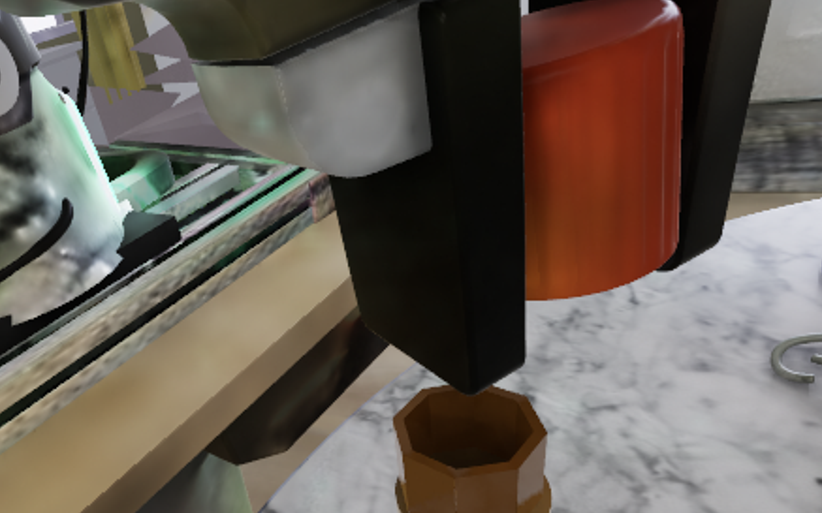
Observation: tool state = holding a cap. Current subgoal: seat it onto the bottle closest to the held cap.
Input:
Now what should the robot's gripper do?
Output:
Tilt the cap's top 3.0 deg right, pivoting on its leading end. Move the cap 9 mm left and 6 mm closer to the camera. Then guide it straight on.

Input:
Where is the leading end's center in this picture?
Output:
[548, 246]

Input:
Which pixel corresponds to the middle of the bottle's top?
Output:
[464, 425]

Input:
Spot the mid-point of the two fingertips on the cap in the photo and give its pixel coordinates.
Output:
[525, 291]

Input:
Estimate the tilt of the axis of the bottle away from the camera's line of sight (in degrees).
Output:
47.8

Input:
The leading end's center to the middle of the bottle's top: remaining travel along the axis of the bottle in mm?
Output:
22 mm

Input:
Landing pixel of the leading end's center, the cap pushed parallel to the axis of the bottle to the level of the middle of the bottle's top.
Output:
[538, 396]
